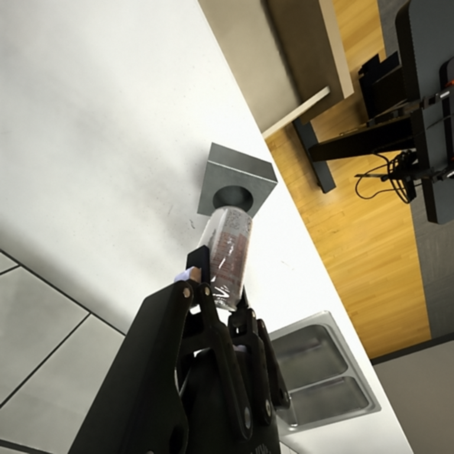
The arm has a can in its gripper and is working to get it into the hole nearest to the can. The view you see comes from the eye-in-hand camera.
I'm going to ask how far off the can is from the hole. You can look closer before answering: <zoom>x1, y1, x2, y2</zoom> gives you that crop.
<zoom>150, 150, 310, 310</zoom>
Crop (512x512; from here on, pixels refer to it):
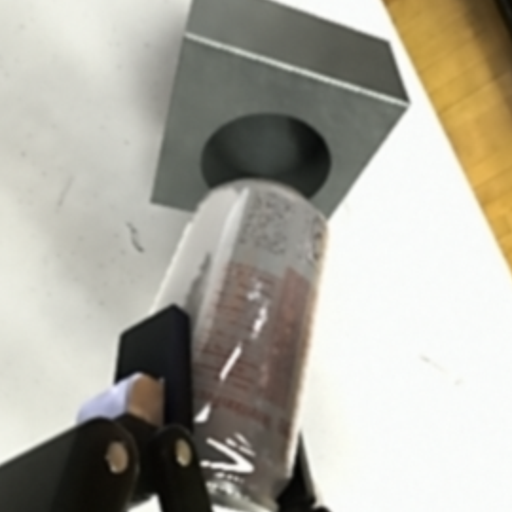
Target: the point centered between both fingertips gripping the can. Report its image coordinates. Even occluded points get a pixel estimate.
(216, 357)
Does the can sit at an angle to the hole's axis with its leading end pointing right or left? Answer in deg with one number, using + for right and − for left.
13
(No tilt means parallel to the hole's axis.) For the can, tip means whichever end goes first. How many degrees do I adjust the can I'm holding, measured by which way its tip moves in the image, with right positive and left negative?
-13°
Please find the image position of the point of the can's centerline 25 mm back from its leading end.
(251, 265)
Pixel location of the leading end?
(265, 217)
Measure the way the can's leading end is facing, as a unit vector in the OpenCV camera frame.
[0.25, -0.79, 0.57]
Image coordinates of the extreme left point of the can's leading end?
(212, 208)
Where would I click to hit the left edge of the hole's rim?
(200, 168)
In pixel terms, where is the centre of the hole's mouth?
(265, 168)
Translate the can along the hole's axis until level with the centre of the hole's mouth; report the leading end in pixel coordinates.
(265, 175)
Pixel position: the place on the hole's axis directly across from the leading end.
(265, 209)
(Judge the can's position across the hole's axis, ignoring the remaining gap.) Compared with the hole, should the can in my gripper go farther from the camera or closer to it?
It should go closer to the camera.
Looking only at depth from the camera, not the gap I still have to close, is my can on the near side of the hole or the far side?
It's on the far side.
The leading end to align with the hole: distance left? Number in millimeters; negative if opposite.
0.2
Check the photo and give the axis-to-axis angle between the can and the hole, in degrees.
13
